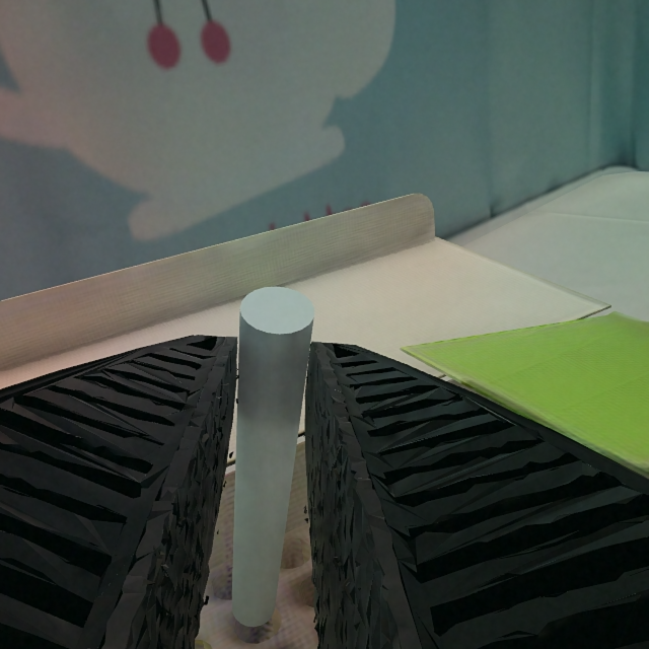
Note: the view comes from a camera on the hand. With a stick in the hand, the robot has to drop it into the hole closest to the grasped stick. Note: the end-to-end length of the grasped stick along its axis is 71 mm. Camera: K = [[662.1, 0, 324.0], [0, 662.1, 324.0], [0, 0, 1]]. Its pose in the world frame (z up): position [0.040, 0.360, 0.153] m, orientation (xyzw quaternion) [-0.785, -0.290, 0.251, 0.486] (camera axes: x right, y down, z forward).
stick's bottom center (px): [253, 606]
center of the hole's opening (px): [258, 623]
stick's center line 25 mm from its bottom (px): [259, 530]
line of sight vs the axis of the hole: 43°
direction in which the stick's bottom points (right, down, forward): [-0.11, 0.76, 0.64]
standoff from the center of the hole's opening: 4 mm
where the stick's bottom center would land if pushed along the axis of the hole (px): [257, 624]
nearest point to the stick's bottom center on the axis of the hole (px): [254, 605]

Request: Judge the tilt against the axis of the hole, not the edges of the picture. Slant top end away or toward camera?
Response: away

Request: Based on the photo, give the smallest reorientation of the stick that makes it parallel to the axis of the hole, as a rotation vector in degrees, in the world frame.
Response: [-3, -21, 0]

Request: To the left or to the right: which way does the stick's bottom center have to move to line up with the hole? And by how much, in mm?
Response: 0 mm

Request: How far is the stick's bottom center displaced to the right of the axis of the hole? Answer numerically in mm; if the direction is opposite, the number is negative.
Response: 0

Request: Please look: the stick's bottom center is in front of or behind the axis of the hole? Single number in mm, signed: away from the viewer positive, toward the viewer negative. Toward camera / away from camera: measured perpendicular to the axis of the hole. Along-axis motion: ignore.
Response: 0

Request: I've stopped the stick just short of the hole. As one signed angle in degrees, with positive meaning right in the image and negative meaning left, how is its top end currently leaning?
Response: 8°

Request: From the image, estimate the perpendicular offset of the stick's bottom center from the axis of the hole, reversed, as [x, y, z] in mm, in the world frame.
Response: [0.0, 0.3, 0.0]

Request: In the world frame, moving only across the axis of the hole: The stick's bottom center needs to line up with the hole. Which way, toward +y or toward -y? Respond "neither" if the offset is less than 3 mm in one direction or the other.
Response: neither
